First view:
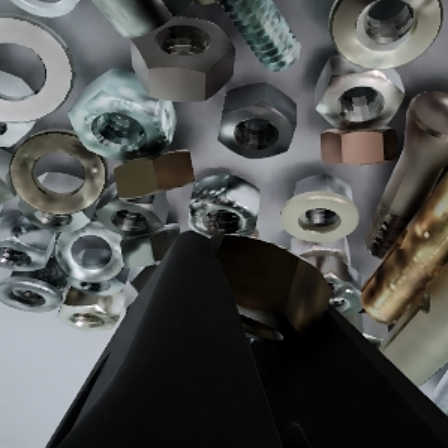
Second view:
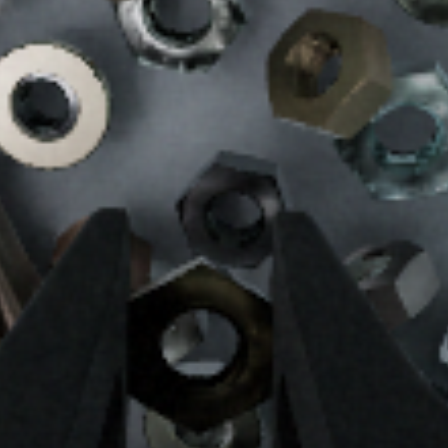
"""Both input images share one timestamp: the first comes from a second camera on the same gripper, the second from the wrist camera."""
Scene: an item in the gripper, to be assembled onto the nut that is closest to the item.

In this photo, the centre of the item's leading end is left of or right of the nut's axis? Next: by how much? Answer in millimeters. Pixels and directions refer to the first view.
Right, 2.5 mm
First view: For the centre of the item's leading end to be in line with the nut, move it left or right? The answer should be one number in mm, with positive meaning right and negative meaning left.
-2.5
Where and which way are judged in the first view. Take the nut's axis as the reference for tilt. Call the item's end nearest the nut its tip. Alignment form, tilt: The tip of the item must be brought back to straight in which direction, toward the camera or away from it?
The tip must be brought back 12° away from the camera.
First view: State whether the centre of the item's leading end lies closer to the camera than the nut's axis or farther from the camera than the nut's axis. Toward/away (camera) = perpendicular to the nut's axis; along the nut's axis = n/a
Closer
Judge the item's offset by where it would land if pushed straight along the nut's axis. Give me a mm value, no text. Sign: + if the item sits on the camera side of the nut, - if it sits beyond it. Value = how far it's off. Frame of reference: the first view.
2.8
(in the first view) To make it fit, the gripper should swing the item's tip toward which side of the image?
Left
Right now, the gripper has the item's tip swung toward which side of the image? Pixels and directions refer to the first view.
Right
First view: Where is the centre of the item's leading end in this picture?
(265, 261)
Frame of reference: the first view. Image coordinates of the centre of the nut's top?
(256, 134)
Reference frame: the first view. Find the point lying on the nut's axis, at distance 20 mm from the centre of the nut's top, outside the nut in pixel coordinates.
(247, 240)
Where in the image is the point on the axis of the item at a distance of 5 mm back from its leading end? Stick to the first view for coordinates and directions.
(251, 304)
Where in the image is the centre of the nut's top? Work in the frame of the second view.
(234, 219)
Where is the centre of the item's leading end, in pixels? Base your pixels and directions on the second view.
(199, 338)
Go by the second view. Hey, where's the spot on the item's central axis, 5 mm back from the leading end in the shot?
(200, 347)
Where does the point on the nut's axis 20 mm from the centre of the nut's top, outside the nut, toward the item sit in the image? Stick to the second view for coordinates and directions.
(213, 288)
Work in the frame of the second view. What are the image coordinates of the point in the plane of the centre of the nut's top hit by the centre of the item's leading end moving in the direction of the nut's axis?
(226, 247)
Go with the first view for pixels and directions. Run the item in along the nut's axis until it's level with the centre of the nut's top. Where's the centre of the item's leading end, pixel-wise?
(271, 123)
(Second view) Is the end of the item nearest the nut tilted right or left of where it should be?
left
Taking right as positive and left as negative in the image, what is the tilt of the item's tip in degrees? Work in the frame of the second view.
-4°
